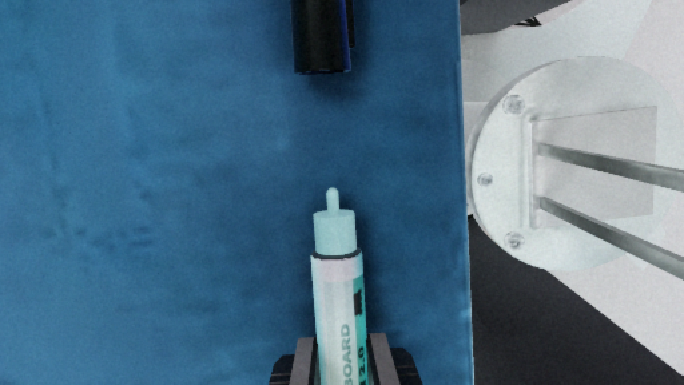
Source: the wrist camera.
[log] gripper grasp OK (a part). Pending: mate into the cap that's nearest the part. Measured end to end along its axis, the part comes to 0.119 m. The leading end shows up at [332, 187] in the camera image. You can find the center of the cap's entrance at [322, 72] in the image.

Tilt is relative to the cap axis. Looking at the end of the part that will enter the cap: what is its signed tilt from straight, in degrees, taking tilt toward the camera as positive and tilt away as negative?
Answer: -4°
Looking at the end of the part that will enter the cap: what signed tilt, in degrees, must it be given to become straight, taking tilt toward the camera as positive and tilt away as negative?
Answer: 4°
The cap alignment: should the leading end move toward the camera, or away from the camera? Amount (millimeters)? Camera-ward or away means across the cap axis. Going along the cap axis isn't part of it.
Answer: Can't tell exactly from this view: probably between 10.0 mm toward and 13.0 mm away. A closer look or another angle would help.
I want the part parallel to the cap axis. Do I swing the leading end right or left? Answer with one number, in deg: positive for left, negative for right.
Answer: 0
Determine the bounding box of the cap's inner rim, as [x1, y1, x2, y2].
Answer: [298, 69, 346, 74]
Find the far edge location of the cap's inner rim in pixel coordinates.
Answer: [322, 73]
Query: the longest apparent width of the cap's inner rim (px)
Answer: 49 px
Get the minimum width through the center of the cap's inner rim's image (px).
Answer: 3 px
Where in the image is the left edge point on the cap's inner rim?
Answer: [297, 73]
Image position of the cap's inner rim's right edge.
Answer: [347, 70]
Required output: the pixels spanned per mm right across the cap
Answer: 3.5
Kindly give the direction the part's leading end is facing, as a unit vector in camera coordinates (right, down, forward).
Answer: [-0.06, -0.99, -0.15]
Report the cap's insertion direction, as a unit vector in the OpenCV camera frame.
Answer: [-0.07, -0.97, -0.22]
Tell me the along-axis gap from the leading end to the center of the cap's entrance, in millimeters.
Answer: 33.5 mm
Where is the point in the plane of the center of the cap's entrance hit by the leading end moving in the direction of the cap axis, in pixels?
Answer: [323, 72]
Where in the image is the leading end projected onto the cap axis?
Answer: [331, 187]
